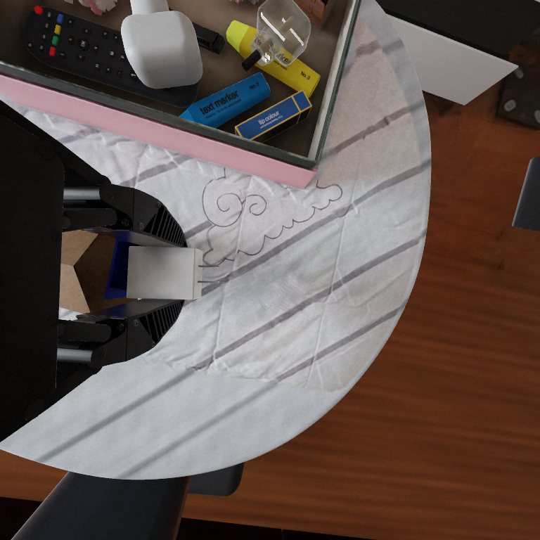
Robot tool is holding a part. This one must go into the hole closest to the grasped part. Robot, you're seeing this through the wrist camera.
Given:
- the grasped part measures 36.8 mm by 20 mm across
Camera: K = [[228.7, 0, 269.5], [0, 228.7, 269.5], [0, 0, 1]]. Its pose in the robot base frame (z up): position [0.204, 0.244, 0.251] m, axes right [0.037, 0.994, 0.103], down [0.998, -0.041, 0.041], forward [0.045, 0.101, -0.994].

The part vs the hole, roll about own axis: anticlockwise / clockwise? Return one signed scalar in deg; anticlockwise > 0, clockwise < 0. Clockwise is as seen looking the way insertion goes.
-3
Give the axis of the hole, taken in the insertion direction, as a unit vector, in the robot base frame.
[-0.24, -0.94, -0.23]
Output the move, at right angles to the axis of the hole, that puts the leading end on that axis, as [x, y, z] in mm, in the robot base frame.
[-1.8, 0.4, 0.3]
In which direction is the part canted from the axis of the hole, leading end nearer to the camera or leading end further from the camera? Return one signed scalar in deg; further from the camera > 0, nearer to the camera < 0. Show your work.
Leading end at (134, 272)
50 mm back along its center line: (202, 274)
If it were straight, that would be at (197, 287)
The difference has a component of 3.0 px further from the camera
At about 0.55 px/mm, that's 3.0 / 0.55 = 5.5 mm
Its rear end leans asin(5.5 / 50) = 6° that way, so its leading end points nearer to the camera
So: -6
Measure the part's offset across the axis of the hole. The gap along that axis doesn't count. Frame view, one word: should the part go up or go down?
up
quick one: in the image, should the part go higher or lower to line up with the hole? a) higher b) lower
a
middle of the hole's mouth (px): (124, 267)
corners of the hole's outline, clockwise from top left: (118, 240), (139, 244), (129, 291), (107, 293)
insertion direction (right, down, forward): [-0.97, -0.21, 0.12]
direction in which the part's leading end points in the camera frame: [-1.00, -0.02, -0.02]
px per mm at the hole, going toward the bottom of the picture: 1.4
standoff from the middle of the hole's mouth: 8.8 mm
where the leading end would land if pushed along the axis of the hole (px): (124, 269)
